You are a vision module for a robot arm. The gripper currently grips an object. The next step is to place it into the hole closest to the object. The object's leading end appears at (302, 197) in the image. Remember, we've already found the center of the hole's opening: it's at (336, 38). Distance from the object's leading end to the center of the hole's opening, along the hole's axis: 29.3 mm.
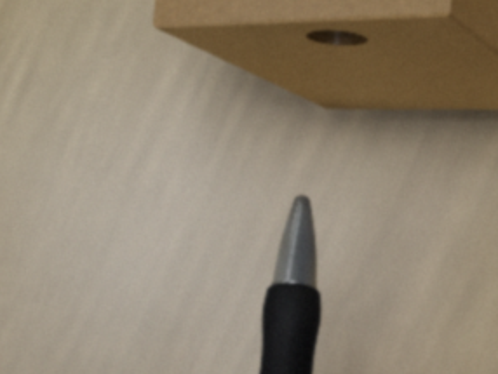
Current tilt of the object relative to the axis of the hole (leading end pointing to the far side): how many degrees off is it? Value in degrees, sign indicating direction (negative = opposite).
15
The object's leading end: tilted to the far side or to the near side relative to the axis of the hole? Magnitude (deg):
Far side, 15°
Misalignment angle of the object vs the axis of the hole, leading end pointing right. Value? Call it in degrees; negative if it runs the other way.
-1
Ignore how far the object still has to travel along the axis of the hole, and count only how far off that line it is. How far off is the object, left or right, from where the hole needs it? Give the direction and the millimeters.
3.0 mm left
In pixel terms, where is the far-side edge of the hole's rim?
(335, 45)
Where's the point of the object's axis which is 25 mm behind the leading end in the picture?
(289, 331)
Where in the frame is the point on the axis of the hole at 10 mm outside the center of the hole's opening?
(330, 93)
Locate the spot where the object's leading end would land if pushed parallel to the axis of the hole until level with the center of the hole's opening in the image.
(320, 35)
